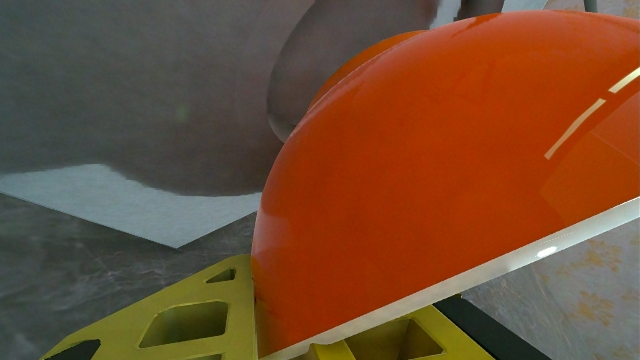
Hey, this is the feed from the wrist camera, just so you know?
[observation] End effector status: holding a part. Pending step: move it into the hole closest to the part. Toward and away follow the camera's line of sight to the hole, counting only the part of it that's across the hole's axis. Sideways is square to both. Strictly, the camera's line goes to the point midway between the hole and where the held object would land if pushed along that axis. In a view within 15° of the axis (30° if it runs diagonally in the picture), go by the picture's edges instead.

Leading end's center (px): (380, 102)
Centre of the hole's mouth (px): (386, 75)
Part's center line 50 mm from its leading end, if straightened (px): (471, 238)
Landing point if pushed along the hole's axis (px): (368, 84)
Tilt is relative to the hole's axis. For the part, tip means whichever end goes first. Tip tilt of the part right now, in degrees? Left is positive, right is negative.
-3°
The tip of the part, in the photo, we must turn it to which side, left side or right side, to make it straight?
left
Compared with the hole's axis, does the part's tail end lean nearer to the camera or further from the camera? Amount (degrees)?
Nearer, 2 degrees
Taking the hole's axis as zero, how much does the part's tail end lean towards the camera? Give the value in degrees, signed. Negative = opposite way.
+2
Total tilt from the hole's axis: 3 degrees
